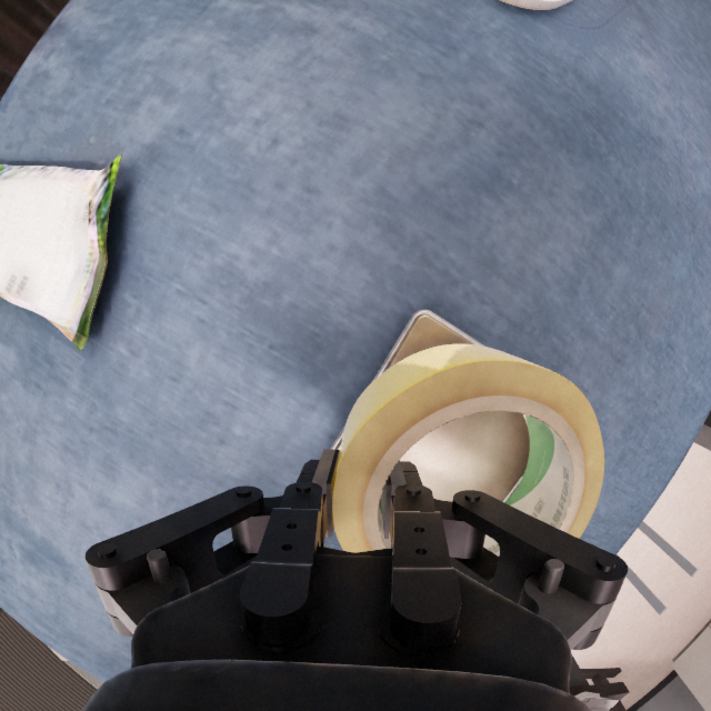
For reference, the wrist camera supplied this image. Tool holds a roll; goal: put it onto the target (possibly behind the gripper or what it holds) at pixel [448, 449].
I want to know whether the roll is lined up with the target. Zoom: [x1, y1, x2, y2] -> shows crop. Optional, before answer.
[290, 230, 700, 640]
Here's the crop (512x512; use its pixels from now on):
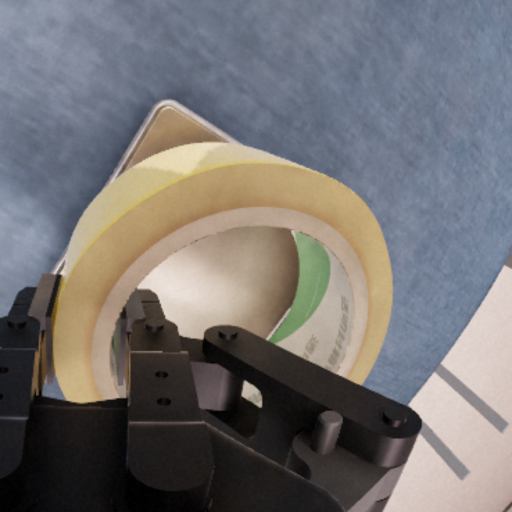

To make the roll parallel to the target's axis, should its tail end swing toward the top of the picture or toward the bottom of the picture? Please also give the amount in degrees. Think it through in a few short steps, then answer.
Leading end at (206, 282)
30 mm back along its center line: (225, 319)
If it were straight, that would be at (230, 321)
The difference has a component of 2.0 px toward the top of the picture
At about 2.64 px/mm, that's 2.0 / 2.64 = 0.8 mm
Its tail end leans asin(0.8 / 30) = 2° that way, so its leading end points toward the bottom of the picture
So: down, 2°

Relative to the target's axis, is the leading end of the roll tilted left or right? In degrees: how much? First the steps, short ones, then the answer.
Leading end at (206, 282)
30 mm back along its center line: (225, 319)
If it were straight, that would be at (230, 321)
The difference has a component of 5.6 px left
At about 2.87 px/mm, that's 5.6 / 2.87 = 2.0 mm
Its tail end leans asin(2.0 / 30) = 4° that way, so its leading end points right
So: right, 4°

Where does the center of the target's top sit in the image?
(198, 274)

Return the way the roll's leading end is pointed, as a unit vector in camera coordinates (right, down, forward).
[0.04, -0.15, 0.99]

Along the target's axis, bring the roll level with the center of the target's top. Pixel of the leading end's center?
(199, 272)

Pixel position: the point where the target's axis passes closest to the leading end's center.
(204, 283)
